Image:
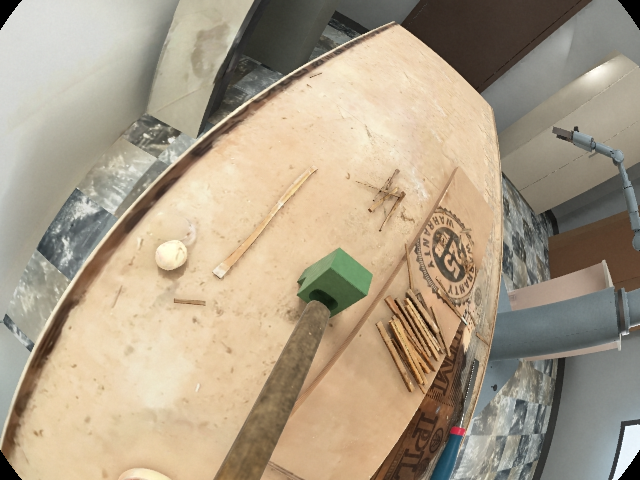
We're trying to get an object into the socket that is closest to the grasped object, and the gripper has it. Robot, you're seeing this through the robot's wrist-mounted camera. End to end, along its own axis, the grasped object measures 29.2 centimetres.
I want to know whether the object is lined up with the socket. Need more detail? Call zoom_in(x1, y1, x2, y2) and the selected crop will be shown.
zoom_in(240, 260, 390, 410)
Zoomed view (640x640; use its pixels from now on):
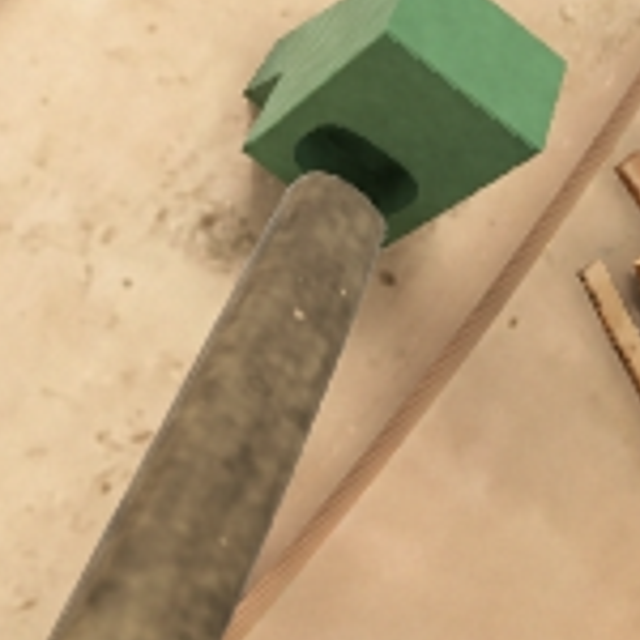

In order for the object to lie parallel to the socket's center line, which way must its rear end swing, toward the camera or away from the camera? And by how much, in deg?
away, 9°

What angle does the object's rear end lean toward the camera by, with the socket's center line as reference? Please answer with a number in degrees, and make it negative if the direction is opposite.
9
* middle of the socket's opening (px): (355, 172)
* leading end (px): (339, 204)
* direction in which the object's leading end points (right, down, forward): [0.28, -0.44, 0.86]
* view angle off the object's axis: 44°
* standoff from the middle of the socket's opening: 10.2 mm
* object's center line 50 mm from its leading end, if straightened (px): (259, 380)
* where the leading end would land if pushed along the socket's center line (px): (353, 172)
